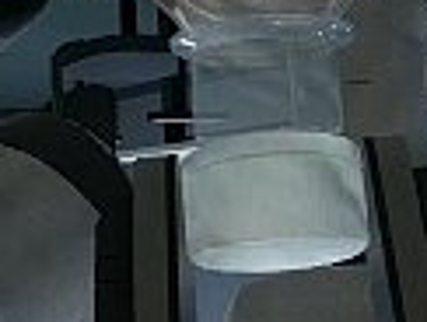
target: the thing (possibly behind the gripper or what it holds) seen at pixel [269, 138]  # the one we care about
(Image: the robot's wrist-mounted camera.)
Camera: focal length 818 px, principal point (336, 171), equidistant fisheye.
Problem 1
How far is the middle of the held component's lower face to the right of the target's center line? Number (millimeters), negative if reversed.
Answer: 0

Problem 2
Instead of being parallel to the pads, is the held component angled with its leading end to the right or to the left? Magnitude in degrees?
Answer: right, 1°

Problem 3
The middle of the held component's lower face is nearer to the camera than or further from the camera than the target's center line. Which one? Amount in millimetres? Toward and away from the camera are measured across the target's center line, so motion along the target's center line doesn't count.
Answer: Hard to tell from this view: somewhere between 5 mm nearer and 23 mm further. I'd look again from closer, or from another side.

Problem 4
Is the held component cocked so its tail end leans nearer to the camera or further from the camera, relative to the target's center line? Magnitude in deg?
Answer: nearer, 14°
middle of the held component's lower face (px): (270, 161)
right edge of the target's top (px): (344, 132)
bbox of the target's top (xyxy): [194, 128, 343, 146]
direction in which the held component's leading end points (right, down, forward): [-0.10, -0.96, 0.27]
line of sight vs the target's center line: 85°
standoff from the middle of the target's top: 4 mm
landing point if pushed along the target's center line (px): (268, 138)
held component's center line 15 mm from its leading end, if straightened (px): (277, 250)
